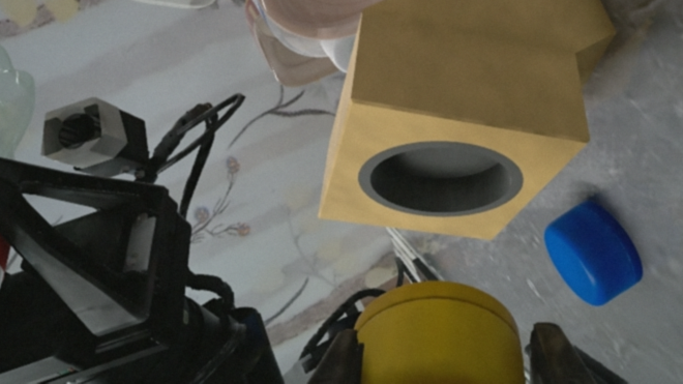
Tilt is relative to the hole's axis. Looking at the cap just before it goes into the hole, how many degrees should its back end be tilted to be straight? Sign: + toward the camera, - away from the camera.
-28°

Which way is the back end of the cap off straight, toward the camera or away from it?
Toward the camera, by 28°.

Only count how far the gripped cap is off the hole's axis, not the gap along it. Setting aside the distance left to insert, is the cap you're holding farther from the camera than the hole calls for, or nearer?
Nearer

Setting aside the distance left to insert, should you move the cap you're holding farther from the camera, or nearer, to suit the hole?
Farther
